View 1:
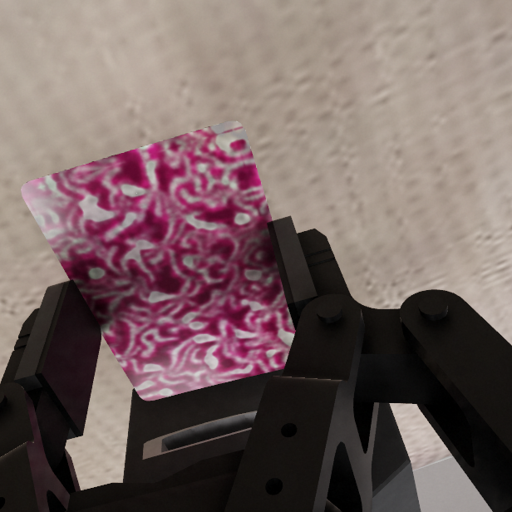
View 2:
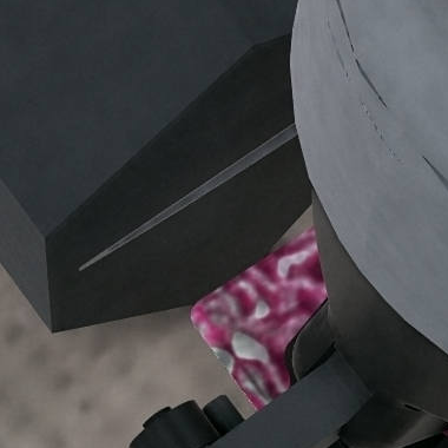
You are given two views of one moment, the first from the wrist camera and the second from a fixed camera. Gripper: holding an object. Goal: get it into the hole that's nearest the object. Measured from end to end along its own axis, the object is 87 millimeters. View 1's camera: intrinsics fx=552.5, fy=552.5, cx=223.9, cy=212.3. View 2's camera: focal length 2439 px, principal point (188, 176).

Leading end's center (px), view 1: (227, 381)
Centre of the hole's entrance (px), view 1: (250, 419)
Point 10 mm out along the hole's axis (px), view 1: (242, 401)
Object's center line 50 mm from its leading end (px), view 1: (177, 267)
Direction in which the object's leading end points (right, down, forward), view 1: [0.29, 0.80, 0.53]
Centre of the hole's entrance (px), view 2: (241, 165)
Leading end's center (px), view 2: (305, 231)
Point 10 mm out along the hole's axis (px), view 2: (271, 203)
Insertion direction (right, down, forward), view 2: [-0.58, -0.75, 0.30]
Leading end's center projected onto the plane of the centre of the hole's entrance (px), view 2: (252, 163)
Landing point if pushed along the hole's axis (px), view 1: (242, 414)

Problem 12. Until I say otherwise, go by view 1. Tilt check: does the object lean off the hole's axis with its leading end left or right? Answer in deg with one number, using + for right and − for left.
-1

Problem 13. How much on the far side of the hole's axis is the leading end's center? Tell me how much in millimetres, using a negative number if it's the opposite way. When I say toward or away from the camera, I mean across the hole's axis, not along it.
3

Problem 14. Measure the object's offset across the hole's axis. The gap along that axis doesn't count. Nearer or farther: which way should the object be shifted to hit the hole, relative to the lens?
Nearer
